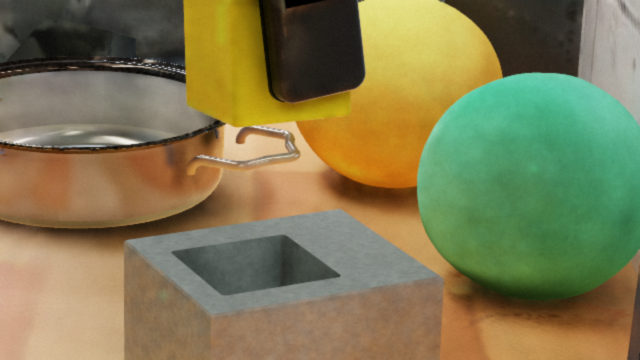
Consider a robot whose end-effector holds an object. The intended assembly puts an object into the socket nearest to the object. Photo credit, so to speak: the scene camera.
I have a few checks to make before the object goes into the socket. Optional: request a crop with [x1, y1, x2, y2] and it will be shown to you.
[60, 10, 380, 330]
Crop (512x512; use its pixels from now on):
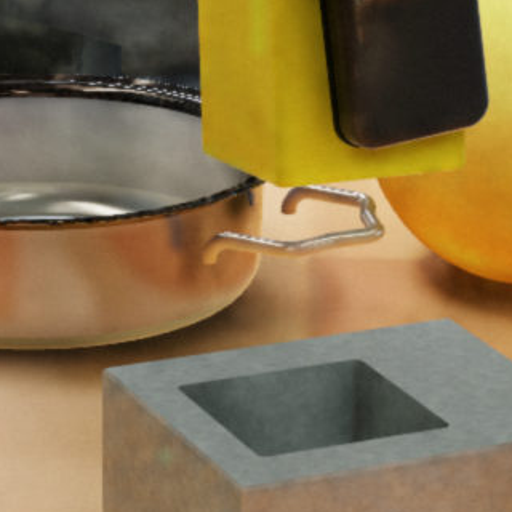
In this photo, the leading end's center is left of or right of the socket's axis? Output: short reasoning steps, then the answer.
Leading end at [332, 162], socket at [311, 406]
Gap along the axis ≈ 36.8 mm
Pushed straight in, it lands at [327, 401]
Its miss has a component of 15.5 px right
Scale that way ≈ 6.8 px/mm
Offset = 15.5 / 6.8 = 2.3 mm
Final answer: right
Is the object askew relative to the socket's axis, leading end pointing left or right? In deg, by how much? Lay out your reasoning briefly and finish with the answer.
Leading end at [332, 162]
10 mm back along its center line: [331, 94]
If it were straight, that would be at [333, 95]
The difference has a component of 2.8 px left
At about 7.0 px/mm, that's 2.8 / 7.0 = 0.4 mm
Its top leans asin(0.4 / 10) = 2° that way, so its leading end points right
Final answer: right, 2°
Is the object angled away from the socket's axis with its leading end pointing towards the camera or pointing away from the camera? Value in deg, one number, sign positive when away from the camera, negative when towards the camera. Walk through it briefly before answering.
Leading end at [332, 162]
10 mm back along its center line: [331, 94]
If it were straight, that would be at [333, 95]
The difference has a component of 2.0 px away from the camera
At about 1.9 px/mm, that's 2.0 / 1.9 = 1.1 mm
Its top leans asin(1.1 / 10) = 6° that way, so its leading end points towards the camera
Final answer: -6
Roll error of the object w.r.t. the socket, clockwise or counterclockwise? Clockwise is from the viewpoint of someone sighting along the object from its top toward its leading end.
clockwise
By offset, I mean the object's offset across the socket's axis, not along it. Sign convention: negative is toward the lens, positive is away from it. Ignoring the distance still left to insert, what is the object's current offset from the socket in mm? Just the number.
2.1
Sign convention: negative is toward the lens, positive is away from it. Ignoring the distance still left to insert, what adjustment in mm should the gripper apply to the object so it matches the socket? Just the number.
-2.1
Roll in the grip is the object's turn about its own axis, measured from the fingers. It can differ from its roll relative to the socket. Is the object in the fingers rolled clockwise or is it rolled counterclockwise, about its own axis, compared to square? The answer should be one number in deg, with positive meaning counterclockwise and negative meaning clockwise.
-3
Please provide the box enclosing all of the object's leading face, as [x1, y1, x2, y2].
[200, 137, 468, 190]
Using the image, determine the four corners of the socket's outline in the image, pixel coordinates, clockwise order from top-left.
[175, 386], [359, 358], [452, 426], [260, 457]
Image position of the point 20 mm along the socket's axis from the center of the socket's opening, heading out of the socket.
[314, 277]
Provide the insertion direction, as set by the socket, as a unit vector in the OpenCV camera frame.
[-0.03, 0.95, 0.32]
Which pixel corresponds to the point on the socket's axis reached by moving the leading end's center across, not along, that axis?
[316, 166]
